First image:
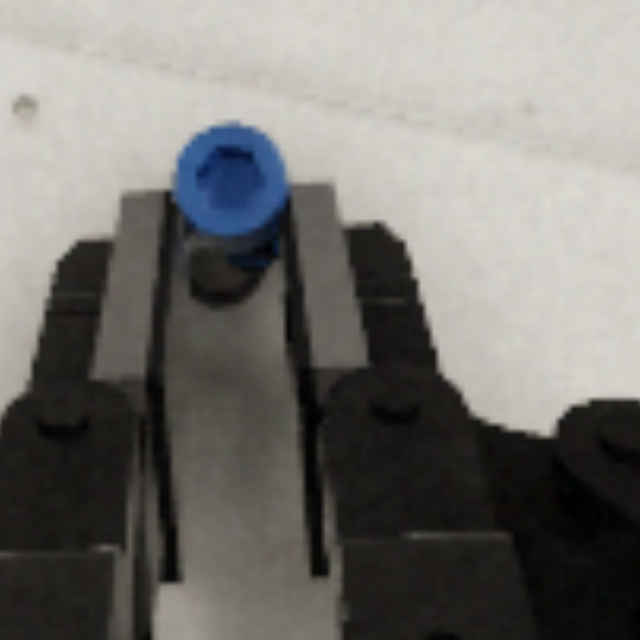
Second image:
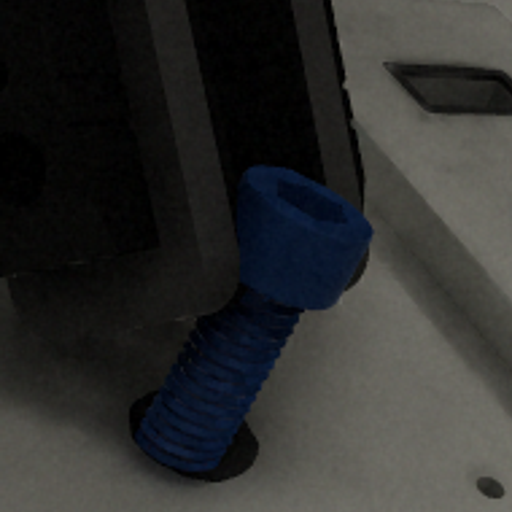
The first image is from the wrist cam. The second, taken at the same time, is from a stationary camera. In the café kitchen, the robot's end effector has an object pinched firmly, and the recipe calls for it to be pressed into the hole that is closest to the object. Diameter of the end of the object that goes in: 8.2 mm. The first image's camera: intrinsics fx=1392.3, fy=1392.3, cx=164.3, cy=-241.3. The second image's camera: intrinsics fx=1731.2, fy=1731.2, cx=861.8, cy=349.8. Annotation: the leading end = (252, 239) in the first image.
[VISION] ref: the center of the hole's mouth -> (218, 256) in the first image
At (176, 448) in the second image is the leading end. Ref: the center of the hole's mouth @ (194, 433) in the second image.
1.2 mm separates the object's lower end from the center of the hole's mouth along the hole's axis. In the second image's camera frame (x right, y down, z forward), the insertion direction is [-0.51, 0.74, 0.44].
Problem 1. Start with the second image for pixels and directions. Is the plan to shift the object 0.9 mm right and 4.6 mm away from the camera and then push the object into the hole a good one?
No. Tilt the object's top 3° left and 13° towards the camera, pivoting on its leading end. Then make that move, and guide it straight in.
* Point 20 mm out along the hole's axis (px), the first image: (233, 201)
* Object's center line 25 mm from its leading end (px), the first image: (229, 185)
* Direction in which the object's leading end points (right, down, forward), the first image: [0.15, 0.53, 0.83]
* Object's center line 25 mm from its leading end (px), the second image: (296, 233)
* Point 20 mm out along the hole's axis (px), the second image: (267, 281)
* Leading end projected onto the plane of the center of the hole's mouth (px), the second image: (172, 457)
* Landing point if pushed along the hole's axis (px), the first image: (251, 242)

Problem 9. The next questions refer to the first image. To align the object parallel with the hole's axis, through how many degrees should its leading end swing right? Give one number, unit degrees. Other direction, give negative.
-10

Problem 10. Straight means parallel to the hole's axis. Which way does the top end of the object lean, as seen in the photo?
Left
